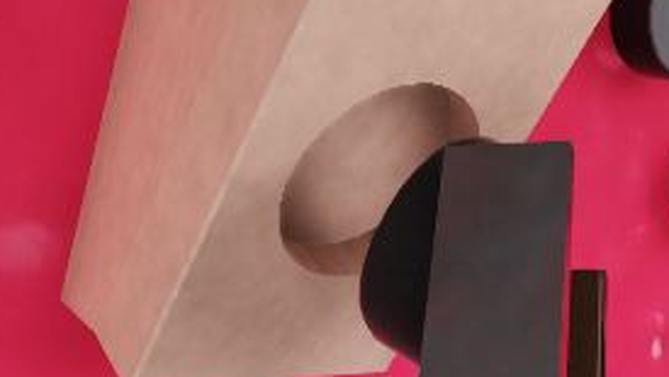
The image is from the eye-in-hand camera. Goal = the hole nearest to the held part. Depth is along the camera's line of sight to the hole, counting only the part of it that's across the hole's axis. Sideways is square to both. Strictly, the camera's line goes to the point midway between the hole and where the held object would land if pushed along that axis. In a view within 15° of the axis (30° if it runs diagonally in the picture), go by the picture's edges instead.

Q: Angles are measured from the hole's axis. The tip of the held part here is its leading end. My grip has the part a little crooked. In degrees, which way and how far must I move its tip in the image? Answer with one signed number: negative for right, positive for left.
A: -16°
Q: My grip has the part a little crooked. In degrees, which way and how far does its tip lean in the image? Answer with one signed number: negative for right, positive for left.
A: 16°
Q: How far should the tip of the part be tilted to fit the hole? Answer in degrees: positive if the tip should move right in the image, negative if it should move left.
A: +16°
